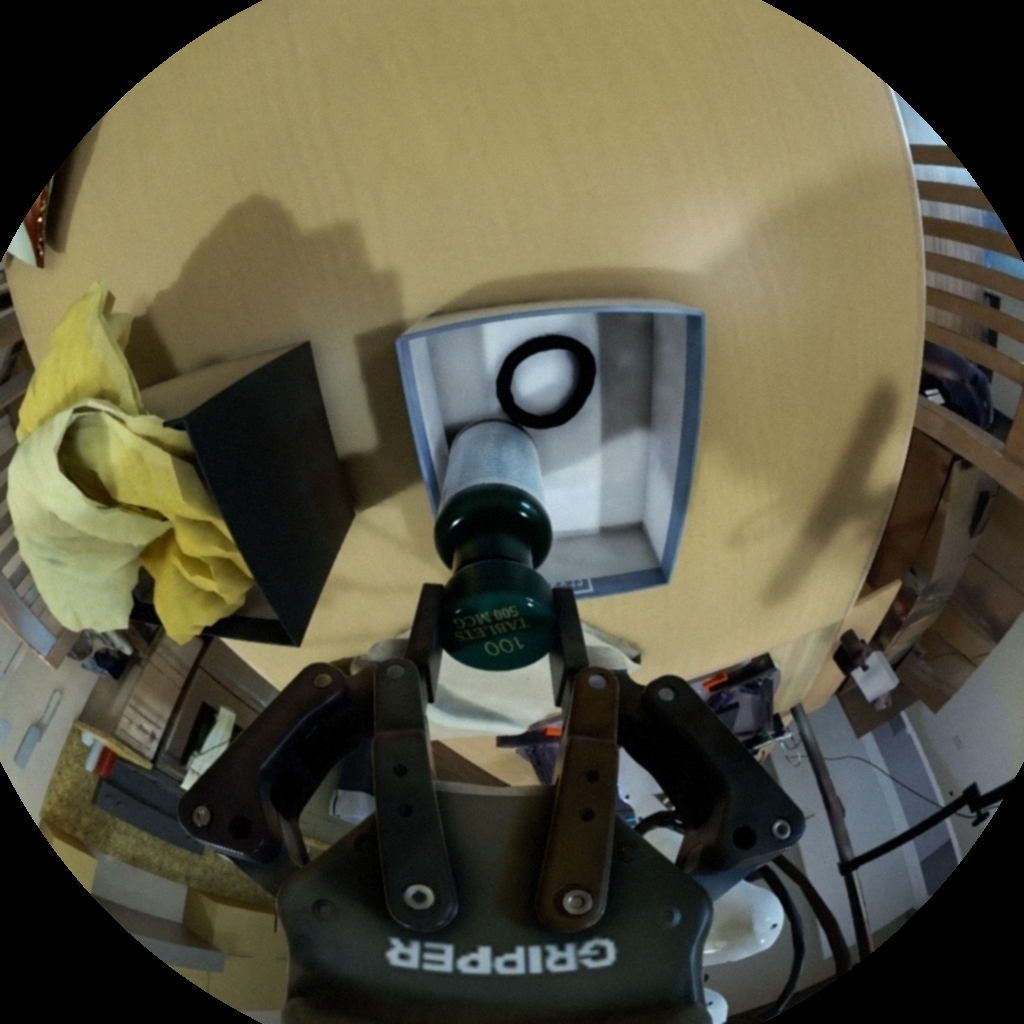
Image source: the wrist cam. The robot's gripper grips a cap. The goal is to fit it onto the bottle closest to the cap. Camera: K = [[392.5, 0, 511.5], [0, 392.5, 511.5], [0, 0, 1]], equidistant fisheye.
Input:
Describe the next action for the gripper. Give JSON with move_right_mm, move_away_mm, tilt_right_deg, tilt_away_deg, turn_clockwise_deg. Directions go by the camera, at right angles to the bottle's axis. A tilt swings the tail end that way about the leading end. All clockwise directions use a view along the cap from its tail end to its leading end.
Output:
{"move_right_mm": -1.7, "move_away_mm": 0.4, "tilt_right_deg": 0, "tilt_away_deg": 4, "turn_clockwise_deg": 0}
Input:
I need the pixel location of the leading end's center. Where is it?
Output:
[497, 601]
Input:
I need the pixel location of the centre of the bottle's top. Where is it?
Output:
[492, 585]
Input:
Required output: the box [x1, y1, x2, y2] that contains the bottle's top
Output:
[451, 554, 534, 612]
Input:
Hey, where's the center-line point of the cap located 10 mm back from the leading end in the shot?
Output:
[497, 622]
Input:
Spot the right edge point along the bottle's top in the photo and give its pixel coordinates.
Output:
[534, 585]
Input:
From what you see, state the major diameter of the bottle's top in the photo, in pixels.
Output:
83 px
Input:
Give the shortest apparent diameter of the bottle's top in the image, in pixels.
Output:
57 px
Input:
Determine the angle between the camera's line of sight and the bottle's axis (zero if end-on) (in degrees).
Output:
46.3 degrees
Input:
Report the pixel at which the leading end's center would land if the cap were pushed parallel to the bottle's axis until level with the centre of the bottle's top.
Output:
[497, 585]
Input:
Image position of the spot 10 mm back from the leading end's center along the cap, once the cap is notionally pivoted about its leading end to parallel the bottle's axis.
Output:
[497, 623]
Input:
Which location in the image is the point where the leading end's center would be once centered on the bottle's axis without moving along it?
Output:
[492, 602]
